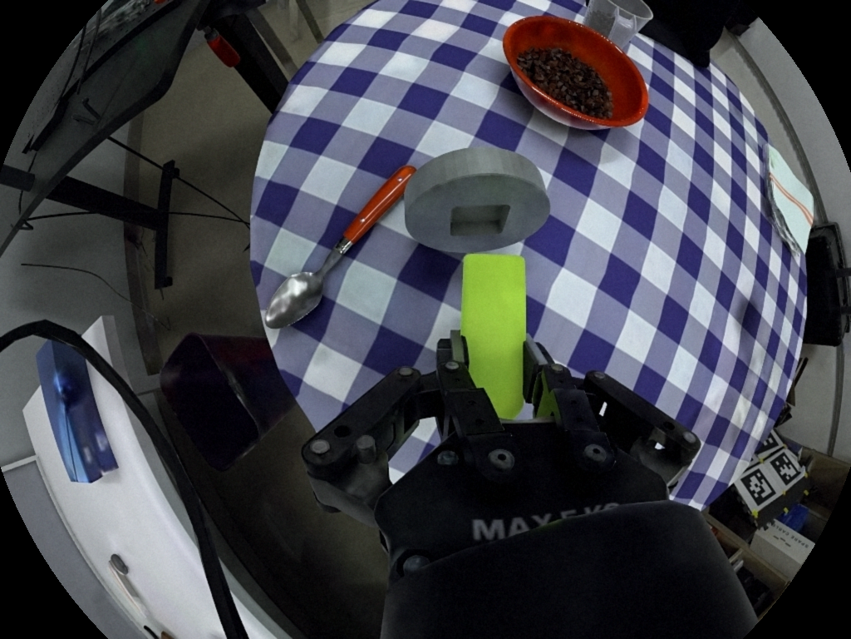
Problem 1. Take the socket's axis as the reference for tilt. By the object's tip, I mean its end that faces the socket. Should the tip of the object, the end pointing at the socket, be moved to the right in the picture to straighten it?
No

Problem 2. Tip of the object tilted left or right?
Right

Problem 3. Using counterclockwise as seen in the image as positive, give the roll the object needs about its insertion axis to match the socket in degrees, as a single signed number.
-5

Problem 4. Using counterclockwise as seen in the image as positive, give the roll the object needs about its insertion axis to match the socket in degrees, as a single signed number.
-5

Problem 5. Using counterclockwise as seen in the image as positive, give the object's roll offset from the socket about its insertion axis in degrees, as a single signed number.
5

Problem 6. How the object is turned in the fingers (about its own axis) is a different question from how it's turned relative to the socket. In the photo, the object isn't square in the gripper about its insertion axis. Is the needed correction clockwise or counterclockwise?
Clockwise

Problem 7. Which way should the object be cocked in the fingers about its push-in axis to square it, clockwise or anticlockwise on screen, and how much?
clockwise, 7°

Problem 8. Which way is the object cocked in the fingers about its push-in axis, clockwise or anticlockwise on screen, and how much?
anticlockwise, 7°

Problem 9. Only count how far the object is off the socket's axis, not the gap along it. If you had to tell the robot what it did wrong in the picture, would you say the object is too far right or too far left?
I'd say it's too far right.
